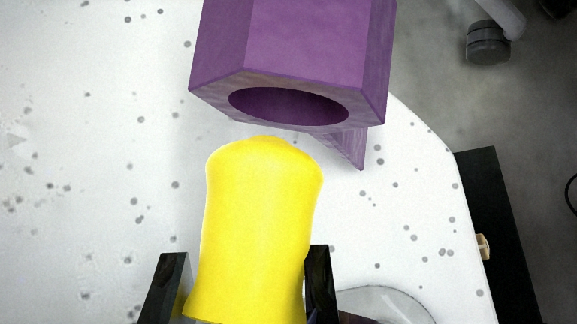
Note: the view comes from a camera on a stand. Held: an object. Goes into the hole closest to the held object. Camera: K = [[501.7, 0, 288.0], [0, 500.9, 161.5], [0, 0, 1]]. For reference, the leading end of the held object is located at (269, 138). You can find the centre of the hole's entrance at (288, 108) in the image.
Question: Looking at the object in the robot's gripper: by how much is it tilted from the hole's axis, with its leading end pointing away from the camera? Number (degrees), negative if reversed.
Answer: -0.1
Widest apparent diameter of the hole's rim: 122 px
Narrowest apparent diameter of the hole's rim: 36 px
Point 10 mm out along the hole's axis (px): (283, 142)
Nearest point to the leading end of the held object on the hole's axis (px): (283, 141)
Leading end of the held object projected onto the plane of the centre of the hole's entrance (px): (274, 105)
